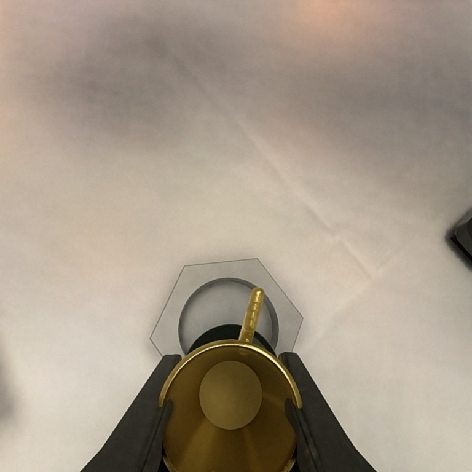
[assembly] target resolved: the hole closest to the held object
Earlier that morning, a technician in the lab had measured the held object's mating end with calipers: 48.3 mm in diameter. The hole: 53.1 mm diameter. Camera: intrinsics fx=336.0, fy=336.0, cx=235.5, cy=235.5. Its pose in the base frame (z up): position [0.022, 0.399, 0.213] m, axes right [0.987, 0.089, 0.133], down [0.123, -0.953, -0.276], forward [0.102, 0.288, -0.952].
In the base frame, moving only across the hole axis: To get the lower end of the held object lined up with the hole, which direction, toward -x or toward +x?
-x
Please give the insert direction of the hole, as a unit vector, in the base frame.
[0.00, 0.00, -1.00]
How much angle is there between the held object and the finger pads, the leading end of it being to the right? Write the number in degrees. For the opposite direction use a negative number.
1
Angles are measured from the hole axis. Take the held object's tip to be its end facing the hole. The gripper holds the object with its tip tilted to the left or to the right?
The tip is tilted to the right.
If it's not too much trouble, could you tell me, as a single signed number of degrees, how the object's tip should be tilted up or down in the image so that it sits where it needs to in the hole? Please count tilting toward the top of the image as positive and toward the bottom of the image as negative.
+2°
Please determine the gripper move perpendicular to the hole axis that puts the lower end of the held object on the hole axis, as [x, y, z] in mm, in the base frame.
[-2.0, 22.4, 0.0]
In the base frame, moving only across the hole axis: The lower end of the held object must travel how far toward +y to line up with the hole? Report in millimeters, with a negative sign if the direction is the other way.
22.4
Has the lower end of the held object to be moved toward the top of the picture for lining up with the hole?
Yes
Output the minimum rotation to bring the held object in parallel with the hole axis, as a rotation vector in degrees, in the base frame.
[1, 7, 0]
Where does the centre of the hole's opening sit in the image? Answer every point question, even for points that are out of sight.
(229, 327)
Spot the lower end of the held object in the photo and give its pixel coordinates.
(231, 375)
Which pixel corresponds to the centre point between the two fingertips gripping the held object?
(230, 366)
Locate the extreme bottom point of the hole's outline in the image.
(229, 382)
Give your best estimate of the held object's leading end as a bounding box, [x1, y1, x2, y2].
[181, 324, 281, 432]
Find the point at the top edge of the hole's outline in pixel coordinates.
(229, 277)
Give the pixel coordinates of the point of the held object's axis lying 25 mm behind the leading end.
(231, 381)
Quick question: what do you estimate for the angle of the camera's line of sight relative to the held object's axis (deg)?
5
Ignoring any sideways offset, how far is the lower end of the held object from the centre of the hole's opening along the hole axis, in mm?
Can't tell exactly from nearly end-on: probably 0 to 17 mm. A look from the side would help.
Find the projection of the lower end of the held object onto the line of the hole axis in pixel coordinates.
(231, 327)
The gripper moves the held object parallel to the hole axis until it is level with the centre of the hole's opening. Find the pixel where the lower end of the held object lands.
(229, 373)
